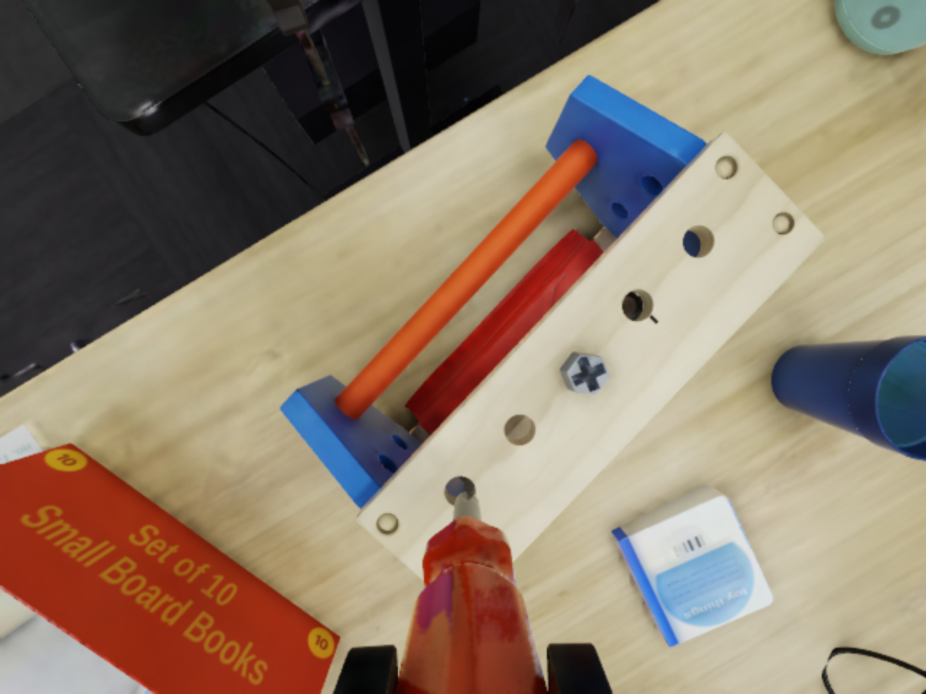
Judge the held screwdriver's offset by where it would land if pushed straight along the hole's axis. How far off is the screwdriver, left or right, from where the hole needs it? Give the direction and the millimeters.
3 mm right
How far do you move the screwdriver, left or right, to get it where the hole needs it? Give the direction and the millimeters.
3 mm left
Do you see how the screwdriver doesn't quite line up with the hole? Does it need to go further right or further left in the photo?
It needs to go further left.
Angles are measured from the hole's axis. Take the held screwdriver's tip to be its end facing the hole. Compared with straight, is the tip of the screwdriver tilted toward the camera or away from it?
The tip is tilted 7° away from the camera.
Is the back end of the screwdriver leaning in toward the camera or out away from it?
toward
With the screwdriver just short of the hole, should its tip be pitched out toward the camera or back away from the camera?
Out toward the camera
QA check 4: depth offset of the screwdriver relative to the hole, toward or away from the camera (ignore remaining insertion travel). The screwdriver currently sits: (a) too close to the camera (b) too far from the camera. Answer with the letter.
a
